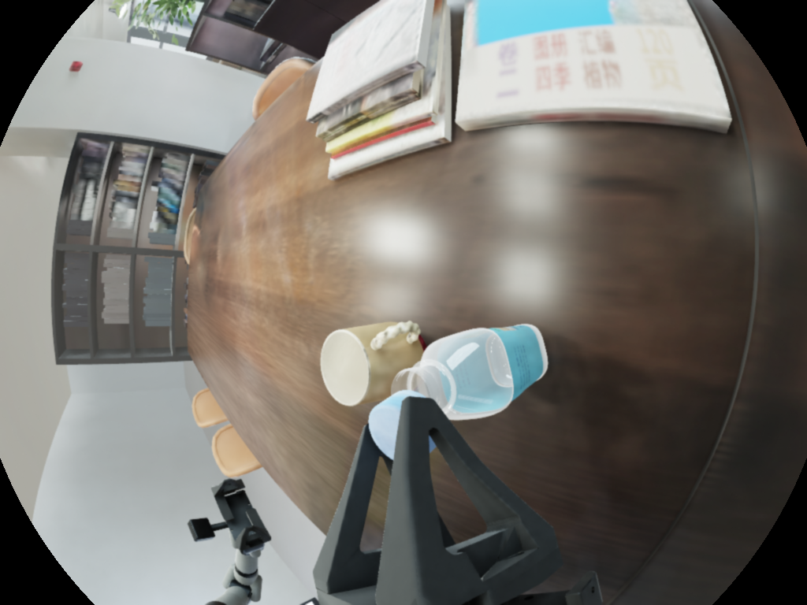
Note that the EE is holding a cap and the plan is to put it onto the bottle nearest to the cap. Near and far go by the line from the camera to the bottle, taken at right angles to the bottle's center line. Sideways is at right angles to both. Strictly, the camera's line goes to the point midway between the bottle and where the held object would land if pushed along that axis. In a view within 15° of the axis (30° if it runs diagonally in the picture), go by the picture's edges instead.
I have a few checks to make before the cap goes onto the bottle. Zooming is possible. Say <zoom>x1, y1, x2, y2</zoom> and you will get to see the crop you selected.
<zoom>360, 340, 500, 480</zoom>
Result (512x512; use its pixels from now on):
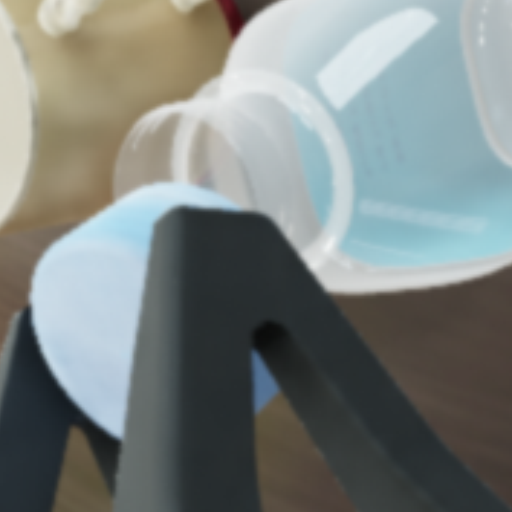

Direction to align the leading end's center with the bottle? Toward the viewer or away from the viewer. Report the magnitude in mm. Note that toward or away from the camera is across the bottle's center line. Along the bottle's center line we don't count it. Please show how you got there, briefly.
Leading end at [203, 292], bottle at [184, 203]
Gap along the axis ≈ 9.2 mm
Pushed straight on, it lands at [248, 272]
Its miss has a component of 33.8 px toward the viewer
Scale that way ≈ 5.66 px/mm
Offset = 33.8 / 5.66 = 6.0 mm
=> 6.0 mm away
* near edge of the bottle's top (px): [257, 171]
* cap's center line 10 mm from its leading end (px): [155, 331]
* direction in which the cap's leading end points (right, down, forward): [0.59, -0.18, 0.79]
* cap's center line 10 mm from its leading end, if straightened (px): [148, 315]
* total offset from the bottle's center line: 13.1 mm
